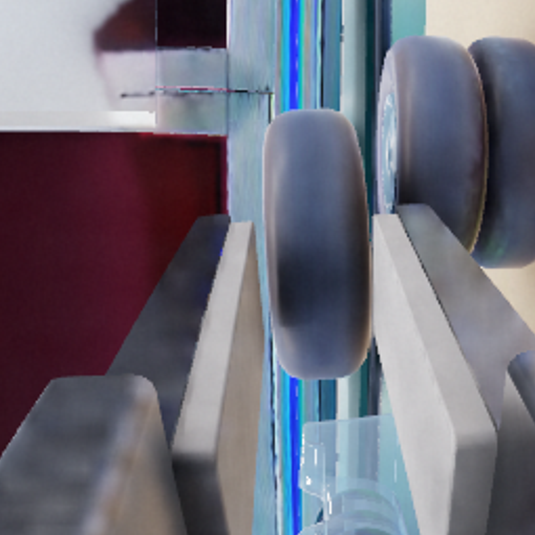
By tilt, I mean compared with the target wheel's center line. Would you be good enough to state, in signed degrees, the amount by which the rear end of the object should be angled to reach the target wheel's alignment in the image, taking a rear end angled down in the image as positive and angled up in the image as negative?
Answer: -3.0°
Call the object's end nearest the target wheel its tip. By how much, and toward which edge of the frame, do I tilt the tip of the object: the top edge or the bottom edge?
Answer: 3.0° toward the bottom edge
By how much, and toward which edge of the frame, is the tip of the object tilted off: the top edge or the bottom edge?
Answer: 3.0° toward the top edge
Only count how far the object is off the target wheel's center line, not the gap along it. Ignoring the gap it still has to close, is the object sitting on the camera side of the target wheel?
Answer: Yes
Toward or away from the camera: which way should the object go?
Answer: Away from the camera
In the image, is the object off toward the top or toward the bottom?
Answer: Bottom
